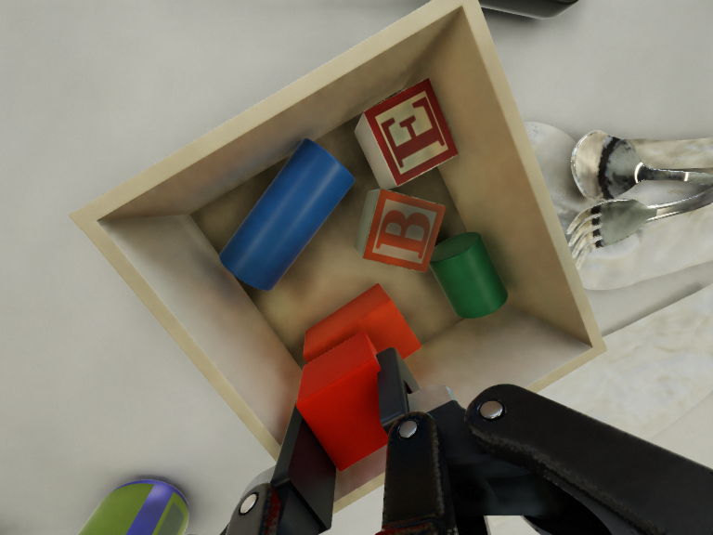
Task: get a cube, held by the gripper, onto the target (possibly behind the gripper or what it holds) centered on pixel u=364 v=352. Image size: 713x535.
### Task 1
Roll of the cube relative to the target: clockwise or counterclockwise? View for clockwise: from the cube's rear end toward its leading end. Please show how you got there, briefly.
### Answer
Across its leading end, its midline runs from x=320, y=393 to x=380, y=357
Matched to the target, that would run from x=321, y=394 to x=379, y=355
So it's rolled about 4° clockwise
Answer: clockwise
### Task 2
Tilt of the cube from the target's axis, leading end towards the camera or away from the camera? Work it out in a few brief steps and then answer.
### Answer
If it were straight, the cube would be seen about 33° from end-on
It's seen about 27° from end-on
Its rear end leans 33 - 27 = 6° towards the camera, so its leading end points away from the camera
Answer: away
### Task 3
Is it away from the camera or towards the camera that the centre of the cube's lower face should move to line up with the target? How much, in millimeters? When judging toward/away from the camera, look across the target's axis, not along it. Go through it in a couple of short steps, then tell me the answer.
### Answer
Leading end at x=350, y=375, target at x=364, y=352
Gap along the axis ≈ 8.5 mm
Pushed straight on, it lands at x=348, y=364
Its miss has a component of 7.1 px away from the camera
Scale that way ≈ 1.98 px/mm
Offset = 7.1 / 1.98 = 3.6 mm
Answer: 3.6 mm towards
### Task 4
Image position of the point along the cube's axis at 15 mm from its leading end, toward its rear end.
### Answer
x=353, y=394
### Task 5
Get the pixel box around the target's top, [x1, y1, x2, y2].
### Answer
[302, 298, 423, 403]
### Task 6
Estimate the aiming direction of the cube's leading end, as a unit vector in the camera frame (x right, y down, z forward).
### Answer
[-0.09, -0.12, 0.99]
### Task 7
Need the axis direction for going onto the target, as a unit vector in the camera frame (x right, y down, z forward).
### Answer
[-0.13, -0.21, 0.97]
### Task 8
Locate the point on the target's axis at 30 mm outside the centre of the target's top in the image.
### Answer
x=377, y=394
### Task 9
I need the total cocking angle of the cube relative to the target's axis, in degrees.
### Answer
6
